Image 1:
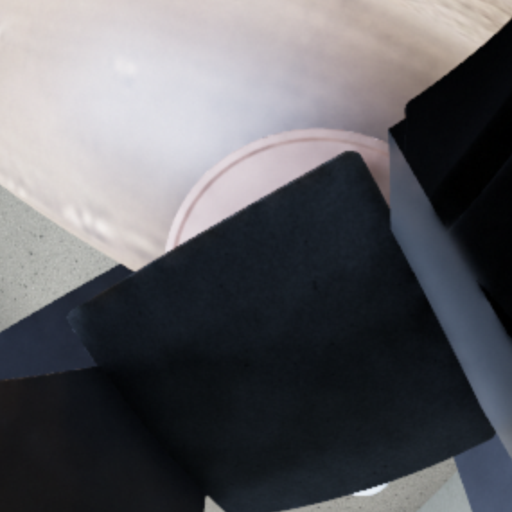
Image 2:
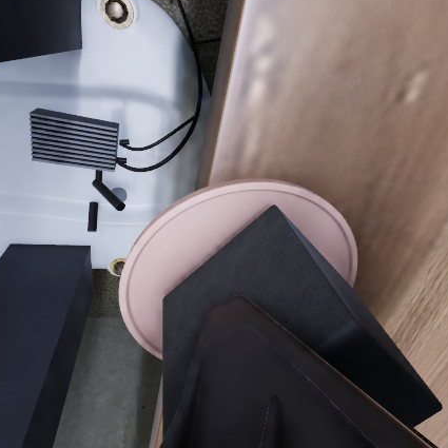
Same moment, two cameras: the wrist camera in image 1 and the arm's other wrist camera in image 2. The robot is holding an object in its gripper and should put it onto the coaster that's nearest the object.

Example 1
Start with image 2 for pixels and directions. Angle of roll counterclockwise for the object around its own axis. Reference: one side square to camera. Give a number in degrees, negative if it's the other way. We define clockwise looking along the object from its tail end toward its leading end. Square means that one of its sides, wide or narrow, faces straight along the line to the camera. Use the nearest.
22
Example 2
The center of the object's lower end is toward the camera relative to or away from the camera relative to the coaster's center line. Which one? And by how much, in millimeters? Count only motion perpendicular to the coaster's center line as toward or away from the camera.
toward, 2.1 mm
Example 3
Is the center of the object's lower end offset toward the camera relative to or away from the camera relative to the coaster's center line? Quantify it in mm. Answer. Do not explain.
toward, 2.1 mm
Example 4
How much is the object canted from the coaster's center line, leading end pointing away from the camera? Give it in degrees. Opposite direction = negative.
1
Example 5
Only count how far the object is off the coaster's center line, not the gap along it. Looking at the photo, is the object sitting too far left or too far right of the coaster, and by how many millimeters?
Too far right, 6.2 mm
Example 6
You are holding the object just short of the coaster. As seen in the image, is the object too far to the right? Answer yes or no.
Yes
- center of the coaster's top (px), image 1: (317, 296)
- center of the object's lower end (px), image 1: (306, 282)
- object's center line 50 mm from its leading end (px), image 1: (277, 393)
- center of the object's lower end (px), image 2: (262, 290)
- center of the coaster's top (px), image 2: (245, 291)
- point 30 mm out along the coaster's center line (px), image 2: (266, 356)
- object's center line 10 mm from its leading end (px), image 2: (269, 309)
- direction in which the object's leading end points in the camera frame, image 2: [-0.22, -0.48, 0.85]
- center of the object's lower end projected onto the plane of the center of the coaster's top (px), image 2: (259, 282)
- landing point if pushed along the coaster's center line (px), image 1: (308, 276)
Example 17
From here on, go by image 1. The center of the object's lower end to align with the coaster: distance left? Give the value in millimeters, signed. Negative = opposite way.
-3.5
